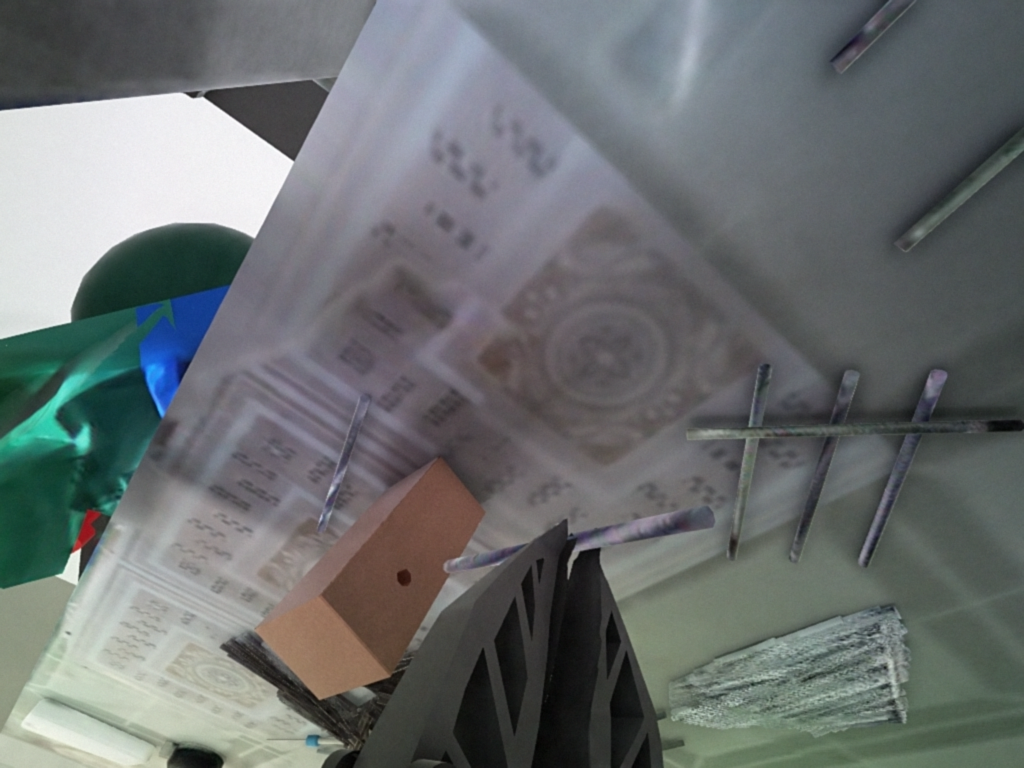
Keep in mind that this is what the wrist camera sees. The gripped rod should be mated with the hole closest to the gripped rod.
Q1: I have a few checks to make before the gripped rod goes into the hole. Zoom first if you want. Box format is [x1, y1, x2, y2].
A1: [340, 500, 520, 680]
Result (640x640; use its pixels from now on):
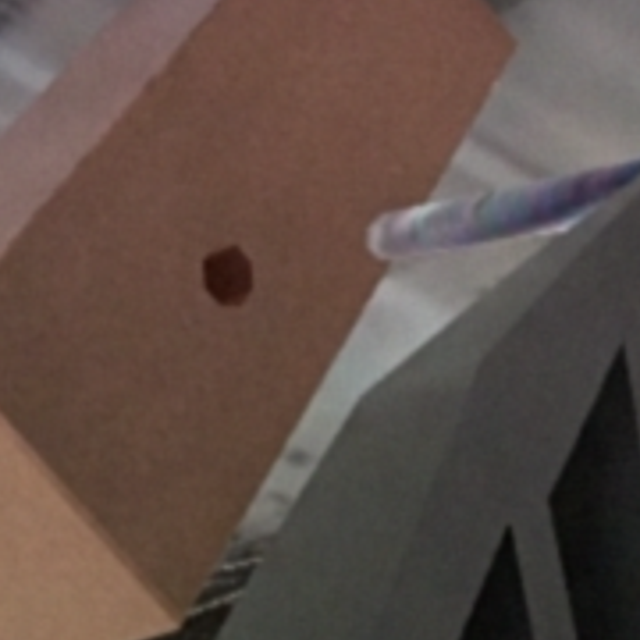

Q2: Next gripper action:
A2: Tilt the gripped rod's back end 6° toward the top of the picture and 18° away from the viewer, pivoting on its leading end. Shift the gripped rod 3.4 mm toward the top of the picture and 2.8 mm toward the viewer. Then push it straight in.

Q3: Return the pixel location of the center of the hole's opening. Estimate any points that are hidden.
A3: (228, 274)

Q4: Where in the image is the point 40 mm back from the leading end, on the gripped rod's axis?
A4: (600, 195)

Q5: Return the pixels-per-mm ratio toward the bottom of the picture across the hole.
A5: 9.4

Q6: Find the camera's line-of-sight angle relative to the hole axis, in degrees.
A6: 41°

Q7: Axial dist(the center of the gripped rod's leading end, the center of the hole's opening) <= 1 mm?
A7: No

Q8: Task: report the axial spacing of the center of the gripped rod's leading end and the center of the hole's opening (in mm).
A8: 21.5 mm

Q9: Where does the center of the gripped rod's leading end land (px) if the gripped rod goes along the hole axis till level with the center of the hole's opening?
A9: (257, 296)

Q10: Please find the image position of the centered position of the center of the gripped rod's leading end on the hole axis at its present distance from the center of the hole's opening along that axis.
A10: (356, 213)
